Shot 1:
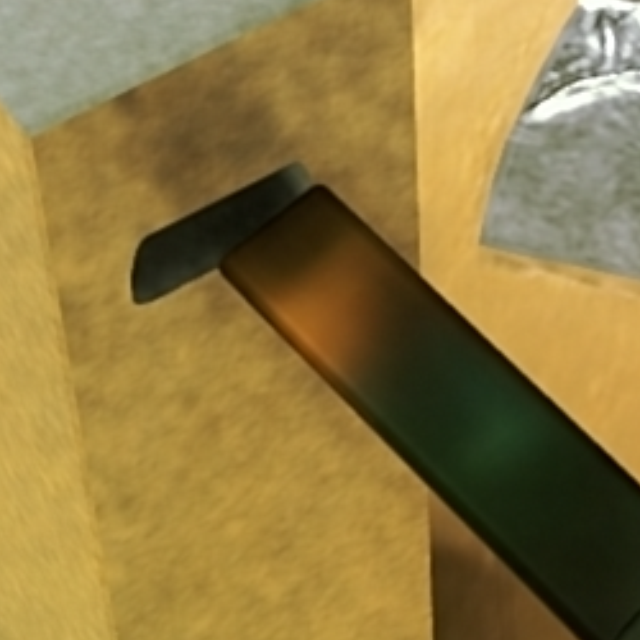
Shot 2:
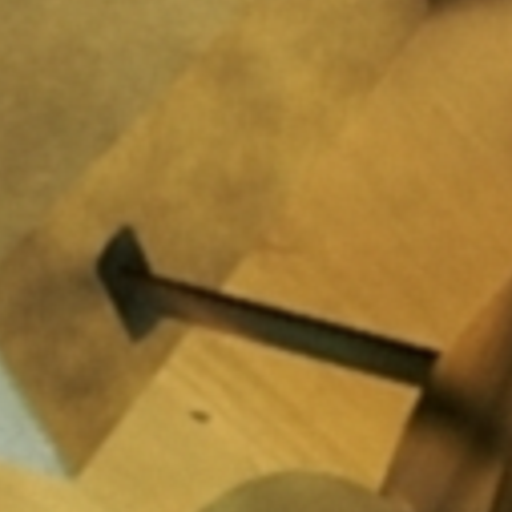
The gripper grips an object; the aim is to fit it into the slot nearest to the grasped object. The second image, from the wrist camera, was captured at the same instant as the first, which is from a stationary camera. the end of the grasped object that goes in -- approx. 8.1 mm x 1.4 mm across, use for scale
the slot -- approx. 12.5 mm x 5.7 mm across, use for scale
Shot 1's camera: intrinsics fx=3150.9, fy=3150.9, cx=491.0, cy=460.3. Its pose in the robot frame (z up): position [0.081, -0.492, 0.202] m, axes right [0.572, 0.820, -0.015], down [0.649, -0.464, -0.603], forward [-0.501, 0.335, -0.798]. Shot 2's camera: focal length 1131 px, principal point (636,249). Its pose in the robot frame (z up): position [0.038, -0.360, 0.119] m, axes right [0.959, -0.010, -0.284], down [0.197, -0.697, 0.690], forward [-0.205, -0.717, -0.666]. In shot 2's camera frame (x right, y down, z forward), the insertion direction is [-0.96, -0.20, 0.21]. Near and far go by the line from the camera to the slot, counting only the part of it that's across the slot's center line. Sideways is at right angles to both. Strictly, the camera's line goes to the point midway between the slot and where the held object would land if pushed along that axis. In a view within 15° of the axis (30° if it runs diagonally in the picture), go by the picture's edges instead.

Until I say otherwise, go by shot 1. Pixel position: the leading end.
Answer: (265,221)

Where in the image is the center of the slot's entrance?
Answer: (222,232)

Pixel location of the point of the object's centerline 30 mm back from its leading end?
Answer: (589,533)

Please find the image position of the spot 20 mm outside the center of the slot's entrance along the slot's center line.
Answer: (415,456)

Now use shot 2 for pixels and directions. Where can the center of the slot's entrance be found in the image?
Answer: (132,287)

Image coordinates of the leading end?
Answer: (135,290)

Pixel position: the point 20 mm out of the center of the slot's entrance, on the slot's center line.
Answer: (326,332)

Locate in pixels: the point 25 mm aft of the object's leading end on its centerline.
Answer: (373,358)

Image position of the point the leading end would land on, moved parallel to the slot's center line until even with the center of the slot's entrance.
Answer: (115,285)

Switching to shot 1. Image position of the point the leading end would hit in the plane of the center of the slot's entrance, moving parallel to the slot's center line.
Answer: (247,200)

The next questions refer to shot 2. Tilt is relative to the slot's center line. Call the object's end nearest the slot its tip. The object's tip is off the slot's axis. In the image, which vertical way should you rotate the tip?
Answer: Down

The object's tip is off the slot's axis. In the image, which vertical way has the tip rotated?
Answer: Up

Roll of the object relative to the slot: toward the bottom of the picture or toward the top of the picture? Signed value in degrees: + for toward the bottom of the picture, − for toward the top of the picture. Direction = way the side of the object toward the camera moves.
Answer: +15.0

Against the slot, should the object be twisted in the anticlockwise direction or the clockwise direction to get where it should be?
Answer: clockwise

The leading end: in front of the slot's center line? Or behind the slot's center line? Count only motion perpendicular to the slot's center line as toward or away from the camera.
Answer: In front

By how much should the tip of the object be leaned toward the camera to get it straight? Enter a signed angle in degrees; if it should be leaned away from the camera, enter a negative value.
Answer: 4.4°

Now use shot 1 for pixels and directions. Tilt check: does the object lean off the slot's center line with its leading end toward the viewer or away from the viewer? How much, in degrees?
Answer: Away, 3.2°
